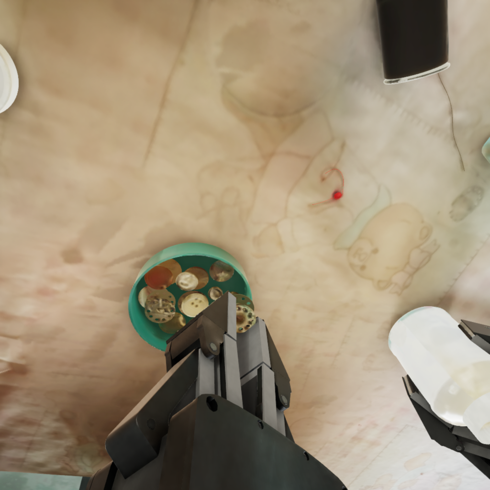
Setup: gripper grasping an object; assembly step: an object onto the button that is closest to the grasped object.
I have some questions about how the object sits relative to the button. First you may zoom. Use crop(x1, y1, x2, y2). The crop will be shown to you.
crop(180, 230, 290, 340)
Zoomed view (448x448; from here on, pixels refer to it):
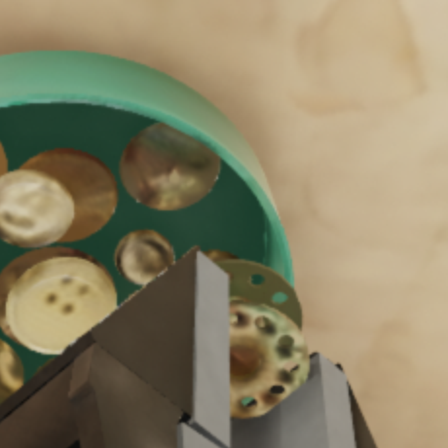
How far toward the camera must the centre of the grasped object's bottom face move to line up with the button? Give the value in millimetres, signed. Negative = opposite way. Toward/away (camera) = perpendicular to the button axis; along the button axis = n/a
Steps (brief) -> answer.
Leading end at [235, 315], button at [170, 169]
Gap along the axis ≈ 39.9 mm
Pushed straight on, it lands at [203, 182]
Its miss has a component of 20.2 px away from the camera
Scale that way ≈ 4.88 px/mm
Offset = 20.2 / 4.88 = 4.1 mm
Answer: 4.1
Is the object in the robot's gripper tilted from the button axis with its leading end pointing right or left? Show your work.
Leading end at [235, 315]
10 mm back along its center line: [236, 357]
If it were straight, that would be at [245, 356]
The difference has a component of 8.9 px left
At about 6.91 px/mm, that's 8.9 / 6.91 = 1.3 mm
Its rear end leans asin(1.3 / 10) = 7° that way, so its leading end points right
Answer: Right
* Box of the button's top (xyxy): [120, 124, 220, 213]
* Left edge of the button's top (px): [120, 180]
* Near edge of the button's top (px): [161, 125]
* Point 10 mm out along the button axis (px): [176, 198]
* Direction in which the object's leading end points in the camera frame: [-0.03, -0.44, 0.90]
